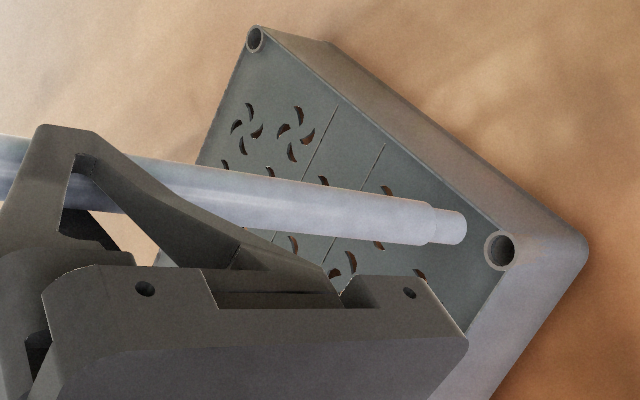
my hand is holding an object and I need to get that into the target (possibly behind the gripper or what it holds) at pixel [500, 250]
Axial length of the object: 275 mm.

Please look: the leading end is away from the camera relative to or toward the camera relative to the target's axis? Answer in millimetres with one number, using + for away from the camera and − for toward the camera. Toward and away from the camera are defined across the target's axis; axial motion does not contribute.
-3

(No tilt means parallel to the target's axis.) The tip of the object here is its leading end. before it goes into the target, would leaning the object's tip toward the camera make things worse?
yes

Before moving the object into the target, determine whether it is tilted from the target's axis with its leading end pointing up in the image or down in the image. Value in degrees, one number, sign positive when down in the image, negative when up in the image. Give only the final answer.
4
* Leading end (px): [453, 228]
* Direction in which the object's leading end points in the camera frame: [0.79, 0.11, 0.61]
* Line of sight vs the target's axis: 32 degrees
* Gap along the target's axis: 37 mm
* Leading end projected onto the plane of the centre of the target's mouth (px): [507, 229]
